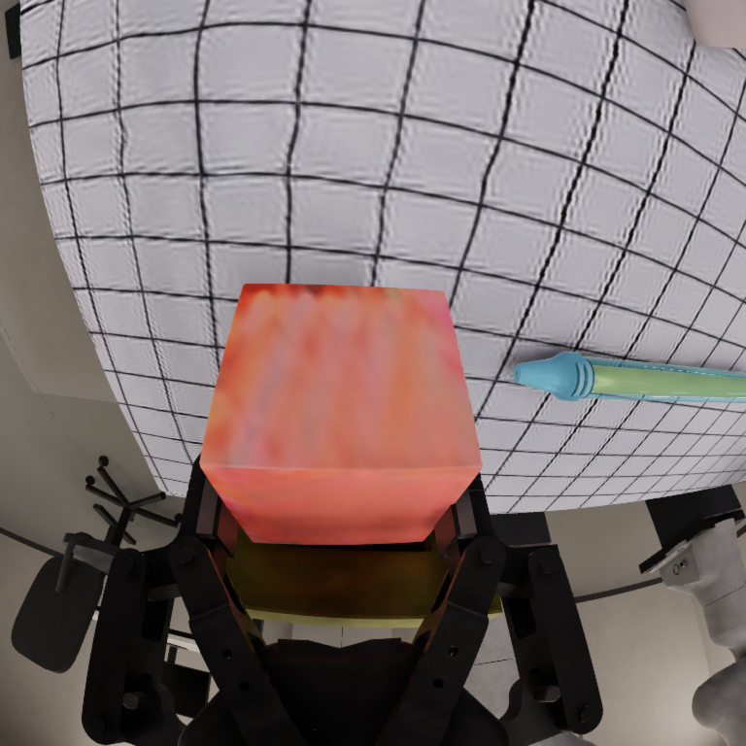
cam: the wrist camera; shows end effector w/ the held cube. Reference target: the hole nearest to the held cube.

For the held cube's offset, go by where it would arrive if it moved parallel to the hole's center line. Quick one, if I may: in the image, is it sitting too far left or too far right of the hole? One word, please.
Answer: left

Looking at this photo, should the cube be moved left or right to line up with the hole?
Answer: It should be moved right.

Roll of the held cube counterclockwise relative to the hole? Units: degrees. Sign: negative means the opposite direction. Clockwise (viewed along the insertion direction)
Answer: 4.1

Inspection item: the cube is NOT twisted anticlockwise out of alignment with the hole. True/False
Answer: False

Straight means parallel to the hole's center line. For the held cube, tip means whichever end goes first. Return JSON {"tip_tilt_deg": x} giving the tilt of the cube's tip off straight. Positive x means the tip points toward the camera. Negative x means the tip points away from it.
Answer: {"tip_tilt_deg": -7.1}

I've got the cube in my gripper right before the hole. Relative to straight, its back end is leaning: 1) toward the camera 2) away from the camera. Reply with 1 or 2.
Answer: 1

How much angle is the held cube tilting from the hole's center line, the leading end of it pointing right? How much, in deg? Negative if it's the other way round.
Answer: -0.7

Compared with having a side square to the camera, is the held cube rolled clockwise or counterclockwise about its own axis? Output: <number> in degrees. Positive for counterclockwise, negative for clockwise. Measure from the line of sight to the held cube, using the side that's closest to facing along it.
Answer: 1.9
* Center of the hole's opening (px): (346, 475)
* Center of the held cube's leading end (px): (335, 468)
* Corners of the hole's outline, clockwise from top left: (278, 411), (422, 419), (435, 551), (252, 541)
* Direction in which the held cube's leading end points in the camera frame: [-0.10, 0.65, 0.76]
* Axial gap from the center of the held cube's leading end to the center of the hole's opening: 6 mm
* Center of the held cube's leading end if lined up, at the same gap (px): (347, 468)
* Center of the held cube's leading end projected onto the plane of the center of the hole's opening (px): (335, 475)
